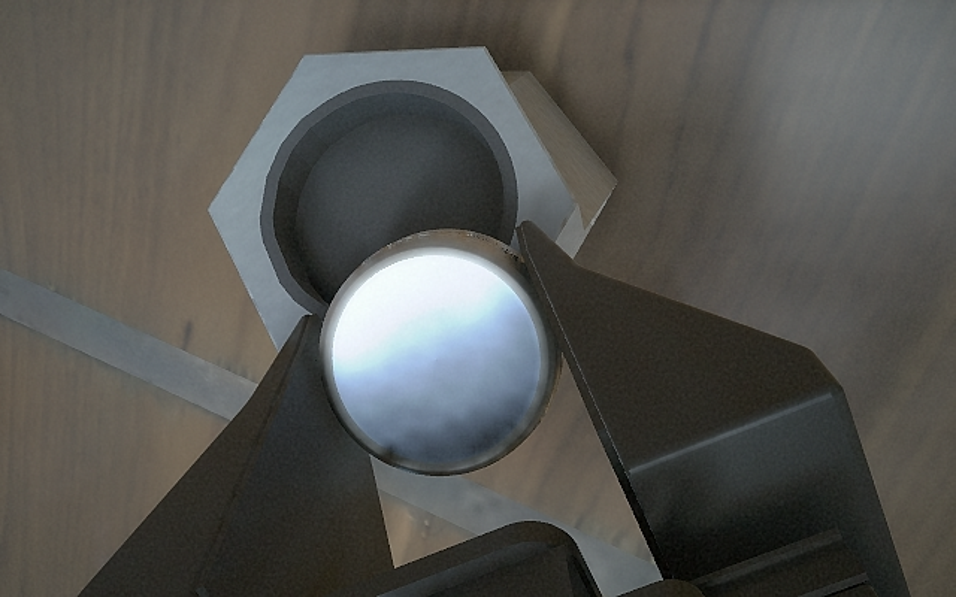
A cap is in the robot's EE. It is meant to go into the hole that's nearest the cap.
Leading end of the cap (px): (448, 344)
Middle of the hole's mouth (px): (386, 205)
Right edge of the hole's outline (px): (504, 200)
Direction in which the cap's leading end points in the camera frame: [0.09, -0.09, 0.99]
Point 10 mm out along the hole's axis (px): (372, 191)
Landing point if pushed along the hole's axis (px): (456, 349)
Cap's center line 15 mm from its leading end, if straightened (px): (430, 334)
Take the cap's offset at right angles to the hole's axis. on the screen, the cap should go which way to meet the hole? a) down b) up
b
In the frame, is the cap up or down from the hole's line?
It's down from the line in the frame.
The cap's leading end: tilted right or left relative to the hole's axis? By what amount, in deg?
Left, 4 degrees
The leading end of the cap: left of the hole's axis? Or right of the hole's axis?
Right
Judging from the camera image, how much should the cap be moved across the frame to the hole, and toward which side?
13.6 mm toward the left
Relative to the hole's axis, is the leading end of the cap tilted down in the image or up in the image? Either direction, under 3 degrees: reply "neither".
Up
